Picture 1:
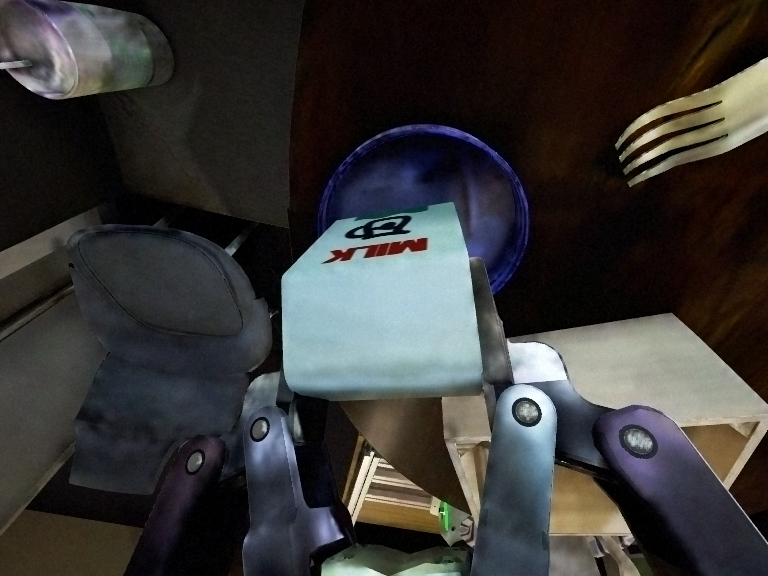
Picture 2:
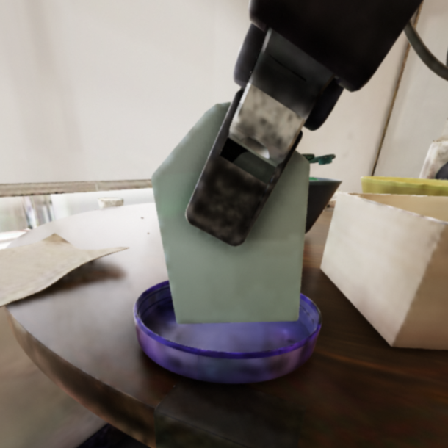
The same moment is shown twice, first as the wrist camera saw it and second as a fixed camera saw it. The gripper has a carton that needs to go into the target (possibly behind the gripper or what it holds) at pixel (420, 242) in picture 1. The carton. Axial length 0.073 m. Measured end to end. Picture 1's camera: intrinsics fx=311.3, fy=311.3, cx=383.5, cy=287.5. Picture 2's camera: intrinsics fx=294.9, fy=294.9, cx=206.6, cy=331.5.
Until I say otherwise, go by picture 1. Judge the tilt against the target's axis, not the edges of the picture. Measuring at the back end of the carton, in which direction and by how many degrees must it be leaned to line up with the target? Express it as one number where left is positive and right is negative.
-2°
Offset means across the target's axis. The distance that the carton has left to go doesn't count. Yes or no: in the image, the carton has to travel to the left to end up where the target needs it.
No
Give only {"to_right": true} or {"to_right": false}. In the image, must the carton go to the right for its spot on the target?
{"to_right": true}
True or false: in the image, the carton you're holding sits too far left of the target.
True
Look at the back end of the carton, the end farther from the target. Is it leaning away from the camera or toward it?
Toward it
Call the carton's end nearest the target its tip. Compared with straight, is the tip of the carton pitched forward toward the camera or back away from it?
The tip is pitched back away from the camera.
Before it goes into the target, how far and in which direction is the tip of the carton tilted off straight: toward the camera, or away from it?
7° away from the camera
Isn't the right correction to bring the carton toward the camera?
Yes
